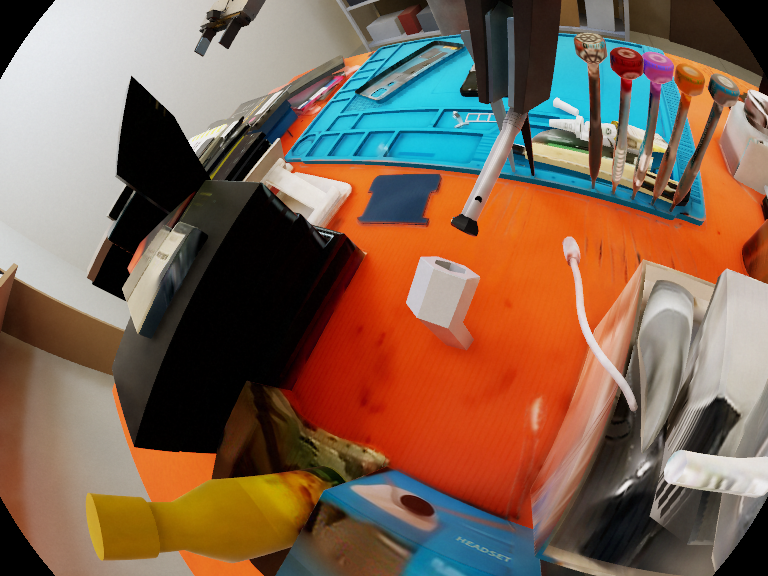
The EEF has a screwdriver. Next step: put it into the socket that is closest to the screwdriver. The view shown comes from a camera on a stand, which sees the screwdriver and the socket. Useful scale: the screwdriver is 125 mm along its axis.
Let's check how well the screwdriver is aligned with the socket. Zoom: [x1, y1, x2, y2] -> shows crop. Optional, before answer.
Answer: [360, 100, 550, 290]
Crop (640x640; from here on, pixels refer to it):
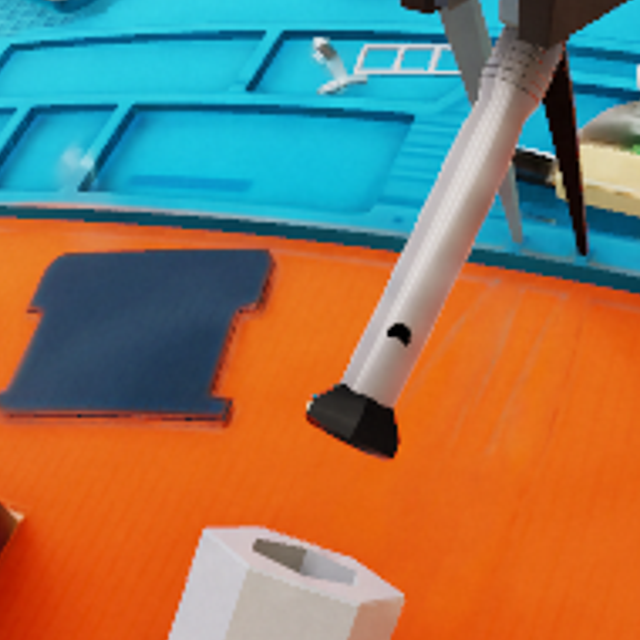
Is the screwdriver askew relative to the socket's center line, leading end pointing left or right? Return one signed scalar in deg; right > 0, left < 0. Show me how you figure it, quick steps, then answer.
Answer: Leading end at (345, 439)
50 mm back along its center line: (496, 121)
If it were straight, that would be at (447, 100)
The difference has a component of 53.1 px right
At about 7.36 px/mm, that's 53.1 / 7.36 = 7.2 mm
Its rear end leans asin(7.2 / 50) = 8° that way, so its leading end points left
Answer: -8
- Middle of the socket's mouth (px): (306, 561)
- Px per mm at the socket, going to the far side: 1.5
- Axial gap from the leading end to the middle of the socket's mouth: 18.2 mm
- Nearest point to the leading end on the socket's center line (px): (346, 440)
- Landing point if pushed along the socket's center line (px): (304, 560)
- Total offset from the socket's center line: 0.3 mm
